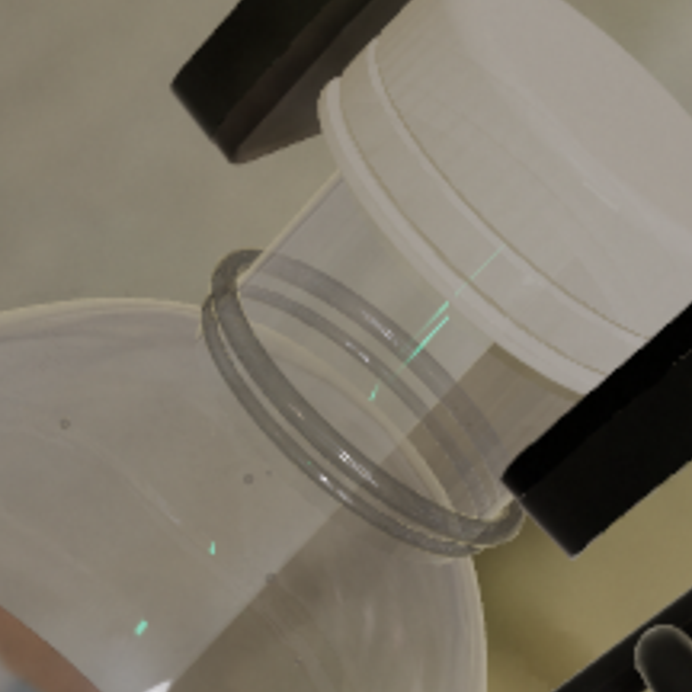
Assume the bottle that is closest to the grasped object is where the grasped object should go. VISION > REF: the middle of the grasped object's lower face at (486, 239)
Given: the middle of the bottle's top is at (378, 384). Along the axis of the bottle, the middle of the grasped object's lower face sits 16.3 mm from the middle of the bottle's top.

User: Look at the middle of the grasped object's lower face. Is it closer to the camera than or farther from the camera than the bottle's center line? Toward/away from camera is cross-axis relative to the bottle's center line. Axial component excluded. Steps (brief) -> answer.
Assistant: Bottom at (486, 239), bottle at (378, 384)
Gap along the axis ≈ 16.3 mm
Pushed straight on, it lands at (325, 413)
Its miss has a component of 57.6 px closer to the camera
Scale that way ≈ 4.76 px/mm
Offset = 57.6 / 4.76 = 12.1 mm
=> Closer
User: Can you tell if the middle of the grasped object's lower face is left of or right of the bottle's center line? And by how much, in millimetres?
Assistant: 1.3 mm left
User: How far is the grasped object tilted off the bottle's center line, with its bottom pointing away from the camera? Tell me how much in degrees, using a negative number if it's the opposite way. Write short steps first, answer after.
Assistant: If it were straight, the grasped object would be seen about 75° from end-on
It's seen about 72° from end-on
Its tail end leans 75 - 72 = 3° closer to the camera, so its bottom points farther from the camera
=> 3
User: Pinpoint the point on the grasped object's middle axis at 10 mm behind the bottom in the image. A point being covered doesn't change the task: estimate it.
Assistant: (590, 131)
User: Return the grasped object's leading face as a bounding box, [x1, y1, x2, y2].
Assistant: [316, 80, 648, 403]
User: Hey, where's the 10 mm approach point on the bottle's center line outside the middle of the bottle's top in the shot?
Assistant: (471, 283)
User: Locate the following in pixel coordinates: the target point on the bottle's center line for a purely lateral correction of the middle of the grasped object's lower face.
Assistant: (530, 218)
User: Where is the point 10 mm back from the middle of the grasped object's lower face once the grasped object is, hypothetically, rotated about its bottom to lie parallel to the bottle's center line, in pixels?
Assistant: (589, 127)
